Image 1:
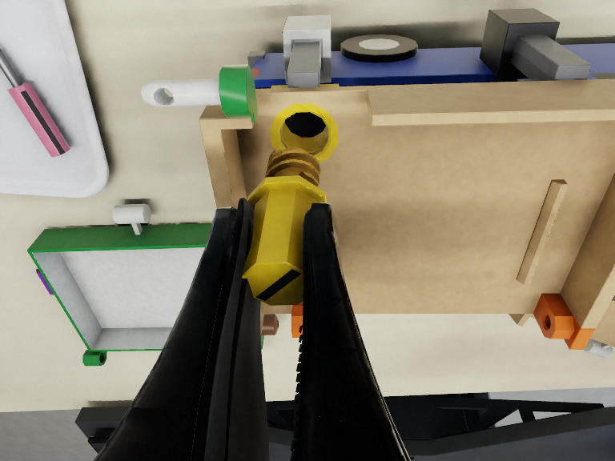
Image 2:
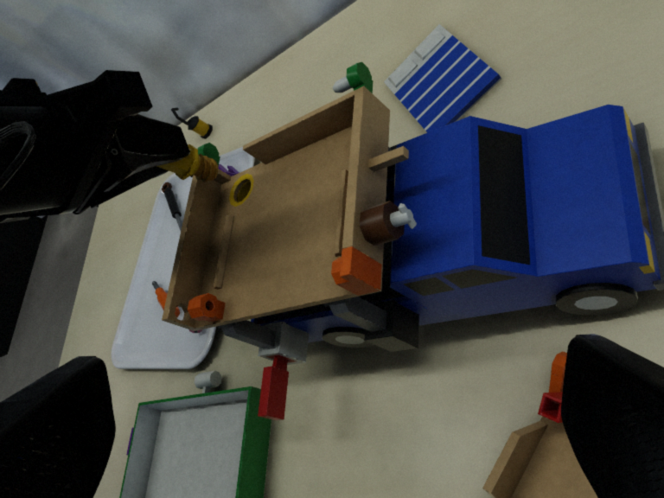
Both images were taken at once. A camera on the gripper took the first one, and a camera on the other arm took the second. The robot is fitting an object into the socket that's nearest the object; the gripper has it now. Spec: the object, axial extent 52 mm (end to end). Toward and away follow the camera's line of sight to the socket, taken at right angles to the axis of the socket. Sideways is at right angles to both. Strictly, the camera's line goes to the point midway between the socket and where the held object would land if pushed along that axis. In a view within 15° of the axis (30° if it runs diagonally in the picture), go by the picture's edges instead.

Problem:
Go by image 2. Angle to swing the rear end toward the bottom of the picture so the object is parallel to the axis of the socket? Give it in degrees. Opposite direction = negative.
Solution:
-8

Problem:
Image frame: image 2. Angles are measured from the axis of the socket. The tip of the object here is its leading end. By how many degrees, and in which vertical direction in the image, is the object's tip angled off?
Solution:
8° up

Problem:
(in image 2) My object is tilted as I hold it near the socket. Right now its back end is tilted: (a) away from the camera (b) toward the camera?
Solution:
b

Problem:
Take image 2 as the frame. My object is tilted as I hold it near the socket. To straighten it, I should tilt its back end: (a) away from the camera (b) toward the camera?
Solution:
a

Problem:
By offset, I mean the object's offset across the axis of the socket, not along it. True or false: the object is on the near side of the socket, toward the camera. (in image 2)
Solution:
False

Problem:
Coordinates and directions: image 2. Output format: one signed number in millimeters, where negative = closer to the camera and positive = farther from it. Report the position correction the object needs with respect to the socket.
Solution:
-3.2

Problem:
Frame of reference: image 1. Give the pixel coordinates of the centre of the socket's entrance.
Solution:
(304, 136)

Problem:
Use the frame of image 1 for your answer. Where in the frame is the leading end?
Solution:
(294, 163)

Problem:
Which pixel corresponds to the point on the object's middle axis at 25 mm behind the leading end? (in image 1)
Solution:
(287, 213)

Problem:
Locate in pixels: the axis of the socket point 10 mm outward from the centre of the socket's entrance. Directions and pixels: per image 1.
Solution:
(303, 148)

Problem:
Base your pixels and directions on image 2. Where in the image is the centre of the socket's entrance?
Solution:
(241, 190)

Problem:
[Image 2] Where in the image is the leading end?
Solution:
(212, 172)

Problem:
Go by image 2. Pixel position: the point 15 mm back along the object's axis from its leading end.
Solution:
(195, 165)

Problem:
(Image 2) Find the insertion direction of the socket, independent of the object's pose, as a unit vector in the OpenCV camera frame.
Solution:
[0.64, 0.37, 0.67]

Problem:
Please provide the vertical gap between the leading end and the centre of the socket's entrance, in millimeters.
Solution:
26.5

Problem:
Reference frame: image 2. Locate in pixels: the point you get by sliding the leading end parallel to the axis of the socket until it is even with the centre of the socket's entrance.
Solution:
(239, 188)

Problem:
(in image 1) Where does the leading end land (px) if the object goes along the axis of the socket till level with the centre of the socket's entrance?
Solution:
(298, 130)
